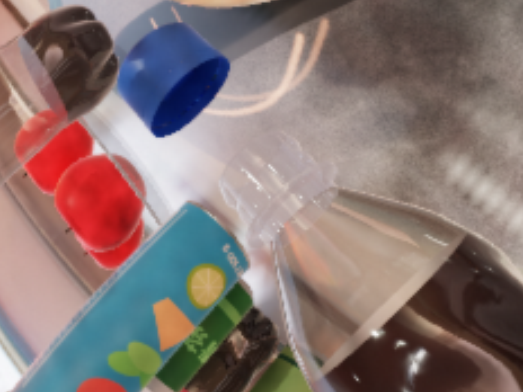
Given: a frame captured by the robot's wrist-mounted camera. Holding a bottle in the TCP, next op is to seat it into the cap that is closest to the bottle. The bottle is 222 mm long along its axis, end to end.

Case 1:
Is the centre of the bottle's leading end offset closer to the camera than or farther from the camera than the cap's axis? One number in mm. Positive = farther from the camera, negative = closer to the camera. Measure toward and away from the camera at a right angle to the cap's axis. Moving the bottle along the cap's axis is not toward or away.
2.7
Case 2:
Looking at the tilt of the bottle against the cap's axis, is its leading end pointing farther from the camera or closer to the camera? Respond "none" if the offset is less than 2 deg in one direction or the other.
Farther
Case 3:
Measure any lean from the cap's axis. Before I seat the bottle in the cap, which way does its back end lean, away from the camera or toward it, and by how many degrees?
Toward the camera, by 14 degrees.
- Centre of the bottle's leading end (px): x=252, y=162
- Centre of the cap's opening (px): x=182, y=89
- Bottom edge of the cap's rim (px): x=148, y=126
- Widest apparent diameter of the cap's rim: 101 px
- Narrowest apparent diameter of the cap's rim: 38 px
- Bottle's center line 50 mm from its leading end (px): x=372, y=291
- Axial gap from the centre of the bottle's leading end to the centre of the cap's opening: 31.0 mm
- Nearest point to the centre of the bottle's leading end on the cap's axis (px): x=253, y=160
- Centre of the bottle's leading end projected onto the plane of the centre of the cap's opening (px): x=183, y=93
